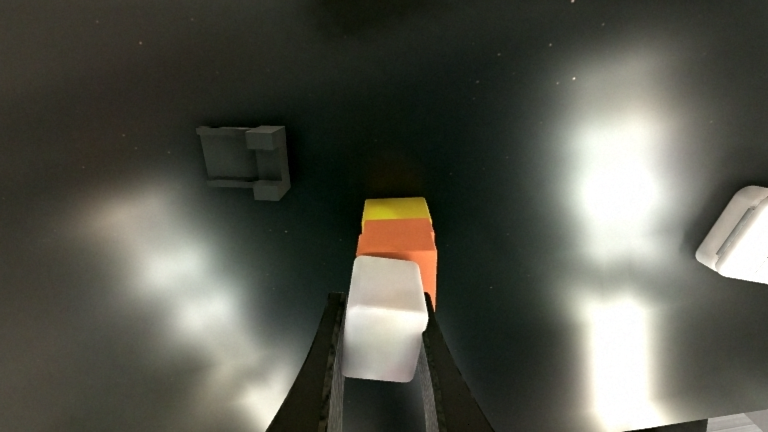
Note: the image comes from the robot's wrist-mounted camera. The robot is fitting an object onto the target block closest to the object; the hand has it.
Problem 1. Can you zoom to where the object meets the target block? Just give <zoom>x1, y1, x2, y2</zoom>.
<zoom>320, 200, 500, 380</zoom>
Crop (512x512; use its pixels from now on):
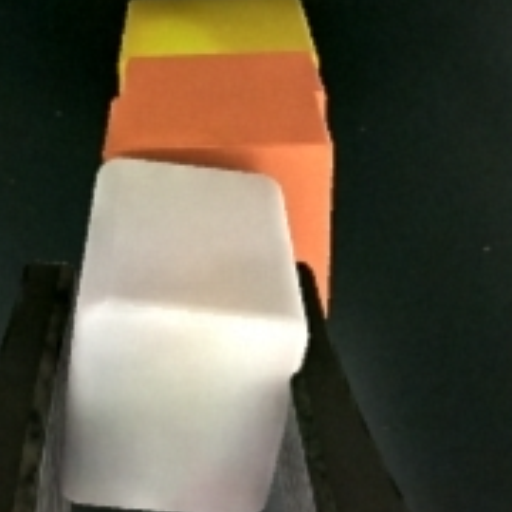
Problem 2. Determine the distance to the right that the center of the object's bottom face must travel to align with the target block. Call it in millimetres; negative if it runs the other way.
6.4
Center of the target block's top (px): [220, 246]
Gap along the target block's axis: 2.4 mm
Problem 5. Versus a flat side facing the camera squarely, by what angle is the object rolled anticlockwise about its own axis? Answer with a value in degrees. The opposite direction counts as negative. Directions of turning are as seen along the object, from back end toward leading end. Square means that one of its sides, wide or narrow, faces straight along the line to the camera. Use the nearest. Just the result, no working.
-7
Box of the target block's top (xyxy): [101, 141, 334, 339]
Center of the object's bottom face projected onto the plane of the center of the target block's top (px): [178, 245]
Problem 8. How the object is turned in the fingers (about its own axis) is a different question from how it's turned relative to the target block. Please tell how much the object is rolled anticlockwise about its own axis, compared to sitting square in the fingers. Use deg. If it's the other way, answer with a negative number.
-9
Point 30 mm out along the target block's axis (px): [227, 398]
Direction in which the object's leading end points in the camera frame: [0.00, -0.41, 0.91]
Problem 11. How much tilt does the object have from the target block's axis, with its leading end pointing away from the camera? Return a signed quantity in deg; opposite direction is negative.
0
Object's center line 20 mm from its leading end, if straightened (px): [175, 352]
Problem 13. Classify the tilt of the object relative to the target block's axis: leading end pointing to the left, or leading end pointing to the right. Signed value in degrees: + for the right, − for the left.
-1
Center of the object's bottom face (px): [177, 255]
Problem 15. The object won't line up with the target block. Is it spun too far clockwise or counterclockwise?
It's spun 10° too far clockwise.
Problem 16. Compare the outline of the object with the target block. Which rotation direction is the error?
Clockwise
